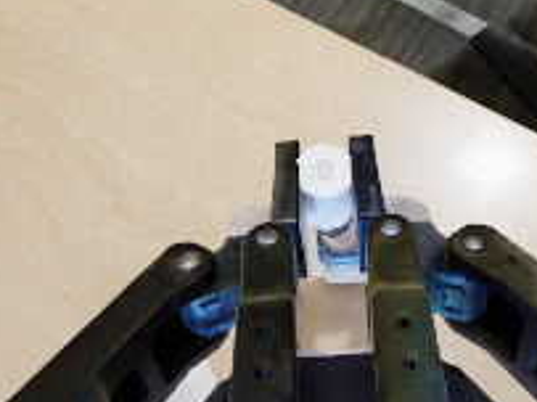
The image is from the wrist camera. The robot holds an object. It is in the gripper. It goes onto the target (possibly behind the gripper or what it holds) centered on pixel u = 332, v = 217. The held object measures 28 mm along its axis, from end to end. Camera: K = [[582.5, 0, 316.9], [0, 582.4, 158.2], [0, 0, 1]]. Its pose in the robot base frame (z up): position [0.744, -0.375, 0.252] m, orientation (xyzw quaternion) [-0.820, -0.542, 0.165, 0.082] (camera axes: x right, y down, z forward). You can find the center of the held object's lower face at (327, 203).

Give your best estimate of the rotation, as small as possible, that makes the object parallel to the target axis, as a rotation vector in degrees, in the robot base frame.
[9, 2, 0]

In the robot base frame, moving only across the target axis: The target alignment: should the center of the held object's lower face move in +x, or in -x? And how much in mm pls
3.7 mm +x

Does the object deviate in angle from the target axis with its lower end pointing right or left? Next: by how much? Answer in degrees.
8 degrees left

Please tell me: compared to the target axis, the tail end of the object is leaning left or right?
Right

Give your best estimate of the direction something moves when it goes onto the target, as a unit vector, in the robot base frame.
[0.00, 0.00, -1.00]

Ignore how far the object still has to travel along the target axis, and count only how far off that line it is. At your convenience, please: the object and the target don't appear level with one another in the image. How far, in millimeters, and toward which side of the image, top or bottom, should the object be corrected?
Toward the bottom, 3.7 mm

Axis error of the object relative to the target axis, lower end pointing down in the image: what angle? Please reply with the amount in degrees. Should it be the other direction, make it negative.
5

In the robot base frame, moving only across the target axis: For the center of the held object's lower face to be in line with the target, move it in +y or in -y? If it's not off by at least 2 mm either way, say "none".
none

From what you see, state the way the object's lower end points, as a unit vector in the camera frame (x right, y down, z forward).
[0.04, 0.41, 0.91]

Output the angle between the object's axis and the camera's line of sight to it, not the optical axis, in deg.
20

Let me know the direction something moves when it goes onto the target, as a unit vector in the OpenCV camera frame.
[0.18, 0.31, 0.93]

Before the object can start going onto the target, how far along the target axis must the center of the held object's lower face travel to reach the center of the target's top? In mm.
Unclear from this far: about 0 to 10 mm. A closer look would settle it.

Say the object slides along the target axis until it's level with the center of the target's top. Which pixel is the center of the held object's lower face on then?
(329, 206)
